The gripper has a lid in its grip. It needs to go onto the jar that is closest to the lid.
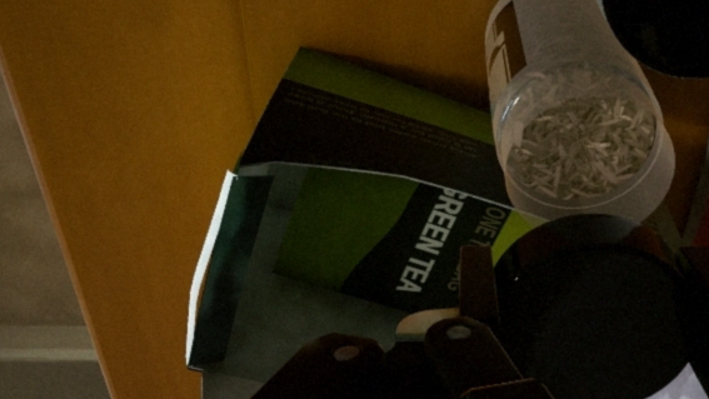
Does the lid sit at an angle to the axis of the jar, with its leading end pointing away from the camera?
yes
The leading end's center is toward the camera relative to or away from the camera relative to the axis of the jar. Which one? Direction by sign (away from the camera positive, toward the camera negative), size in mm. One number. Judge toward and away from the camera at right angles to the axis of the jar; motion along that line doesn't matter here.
21
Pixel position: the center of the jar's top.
(580, 141)
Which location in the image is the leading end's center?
(585, 298)
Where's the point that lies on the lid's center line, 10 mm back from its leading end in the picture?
(591, 327)
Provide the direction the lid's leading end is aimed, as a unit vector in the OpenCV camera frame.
[0.01, -0.45, 0.89]
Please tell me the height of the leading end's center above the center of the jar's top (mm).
33 mm
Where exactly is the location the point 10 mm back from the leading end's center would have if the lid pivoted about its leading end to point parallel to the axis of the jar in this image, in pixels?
(592, 330)
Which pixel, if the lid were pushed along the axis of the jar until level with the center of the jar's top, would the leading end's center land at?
(566, 215)
